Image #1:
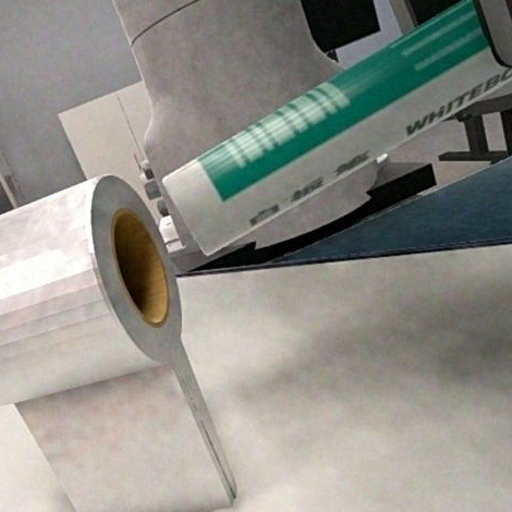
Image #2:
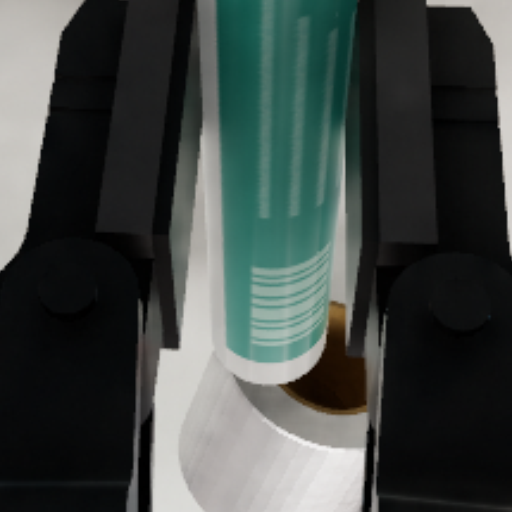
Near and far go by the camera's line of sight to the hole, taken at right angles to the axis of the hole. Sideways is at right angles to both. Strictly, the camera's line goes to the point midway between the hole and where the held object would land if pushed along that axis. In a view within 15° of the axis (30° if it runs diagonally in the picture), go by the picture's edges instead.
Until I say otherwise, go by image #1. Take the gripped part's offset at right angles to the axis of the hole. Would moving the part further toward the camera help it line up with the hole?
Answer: Yes
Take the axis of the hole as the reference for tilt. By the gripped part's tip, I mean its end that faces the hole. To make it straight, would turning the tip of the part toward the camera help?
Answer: No
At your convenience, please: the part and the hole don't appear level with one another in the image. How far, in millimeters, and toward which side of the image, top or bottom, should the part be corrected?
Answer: Toward the bottom, 6.0 mm
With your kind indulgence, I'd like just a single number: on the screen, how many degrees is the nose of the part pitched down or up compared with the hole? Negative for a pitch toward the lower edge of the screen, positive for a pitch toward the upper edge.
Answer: -12°
